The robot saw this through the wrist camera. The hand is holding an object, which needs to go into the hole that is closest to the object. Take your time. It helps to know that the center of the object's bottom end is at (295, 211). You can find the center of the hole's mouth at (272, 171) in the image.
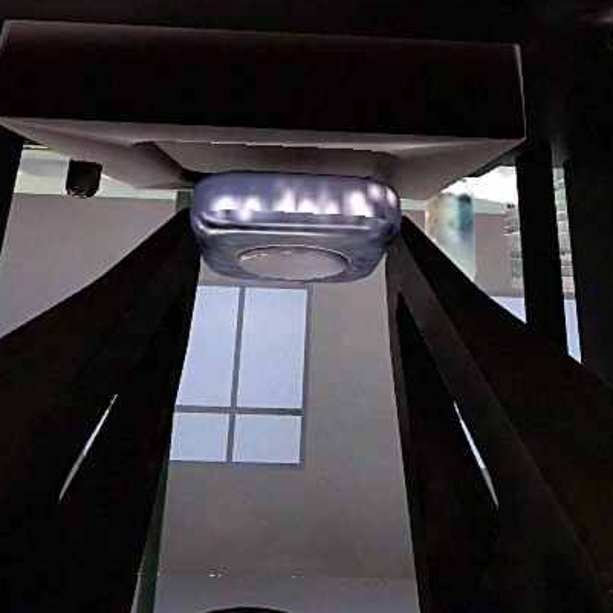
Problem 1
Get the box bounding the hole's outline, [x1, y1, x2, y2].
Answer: [116, 138, 407, 193]
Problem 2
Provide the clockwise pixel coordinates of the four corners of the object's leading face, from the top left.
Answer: (190, 163), (407, 175), (368, 246), (211, 238)
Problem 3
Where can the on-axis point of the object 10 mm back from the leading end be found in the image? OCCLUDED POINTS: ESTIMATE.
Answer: (292, 259)
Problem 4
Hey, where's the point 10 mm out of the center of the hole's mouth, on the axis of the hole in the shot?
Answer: (268, 220)
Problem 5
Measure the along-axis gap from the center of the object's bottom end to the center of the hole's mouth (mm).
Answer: 8 mm
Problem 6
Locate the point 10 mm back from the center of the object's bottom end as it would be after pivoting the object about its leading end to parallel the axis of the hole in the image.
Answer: (292, 261)
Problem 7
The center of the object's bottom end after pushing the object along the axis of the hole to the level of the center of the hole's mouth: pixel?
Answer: (296, 175)
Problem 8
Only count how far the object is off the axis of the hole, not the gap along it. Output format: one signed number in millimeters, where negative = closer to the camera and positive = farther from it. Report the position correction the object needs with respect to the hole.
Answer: -3
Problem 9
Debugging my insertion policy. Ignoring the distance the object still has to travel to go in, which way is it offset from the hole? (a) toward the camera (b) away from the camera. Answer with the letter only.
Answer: b
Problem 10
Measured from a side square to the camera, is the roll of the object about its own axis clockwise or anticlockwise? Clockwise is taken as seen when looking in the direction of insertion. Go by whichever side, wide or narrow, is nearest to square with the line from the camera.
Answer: clockwise
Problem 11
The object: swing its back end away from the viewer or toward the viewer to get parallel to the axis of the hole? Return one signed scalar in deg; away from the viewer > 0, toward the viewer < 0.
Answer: 14
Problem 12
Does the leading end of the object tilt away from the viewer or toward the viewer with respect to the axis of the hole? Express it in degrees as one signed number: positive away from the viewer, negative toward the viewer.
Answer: 14
